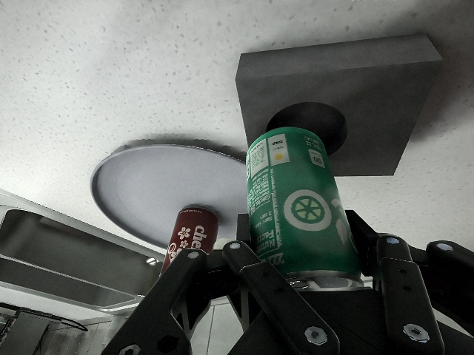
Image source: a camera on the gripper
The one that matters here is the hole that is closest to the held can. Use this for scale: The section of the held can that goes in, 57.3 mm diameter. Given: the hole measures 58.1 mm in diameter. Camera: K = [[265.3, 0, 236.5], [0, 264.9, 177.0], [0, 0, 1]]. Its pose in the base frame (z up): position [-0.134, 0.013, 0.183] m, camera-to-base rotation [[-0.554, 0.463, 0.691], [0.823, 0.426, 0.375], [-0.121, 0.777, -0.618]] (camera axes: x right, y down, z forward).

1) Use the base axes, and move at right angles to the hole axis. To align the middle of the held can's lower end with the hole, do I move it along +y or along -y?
+y
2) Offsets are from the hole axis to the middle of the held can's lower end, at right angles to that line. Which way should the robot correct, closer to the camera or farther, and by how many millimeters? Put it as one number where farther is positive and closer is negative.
-9.2 mm
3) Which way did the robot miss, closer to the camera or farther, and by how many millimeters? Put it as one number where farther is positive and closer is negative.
+9.2 mm
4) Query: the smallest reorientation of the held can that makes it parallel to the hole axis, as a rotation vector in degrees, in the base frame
[5, 5, 0]
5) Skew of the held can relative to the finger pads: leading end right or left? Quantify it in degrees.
Right, 1°
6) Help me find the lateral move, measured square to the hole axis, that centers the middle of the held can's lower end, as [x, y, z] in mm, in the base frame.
[-17.7, 5.0, 0.0]
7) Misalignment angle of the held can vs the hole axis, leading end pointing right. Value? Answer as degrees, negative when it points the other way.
-7
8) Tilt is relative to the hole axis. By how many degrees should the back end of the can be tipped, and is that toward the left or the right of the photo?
7°, toward the left.
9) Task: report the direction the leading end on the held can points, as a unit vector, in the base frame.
[0.09, -0.08, -0.99]
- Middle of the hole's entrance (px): (305, 135)
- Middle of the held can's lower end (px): (283, 150)
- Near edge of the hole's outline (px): (306, 102)
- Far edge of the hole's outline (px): (304, 162)
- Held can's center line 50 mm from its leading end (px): (292, 204)
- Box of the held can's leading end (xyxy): [252, 125, 315, 170]
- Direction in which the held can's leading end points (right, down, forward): [0.00, -0.76, 0.65]
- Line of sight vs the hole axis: 42°
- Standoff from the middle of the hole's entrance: 5.0 mm
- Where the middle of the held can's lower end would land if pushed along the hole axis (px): (283, 145)
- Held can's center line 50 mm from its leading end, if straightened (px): (282, 205)
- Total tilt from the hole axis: 7°
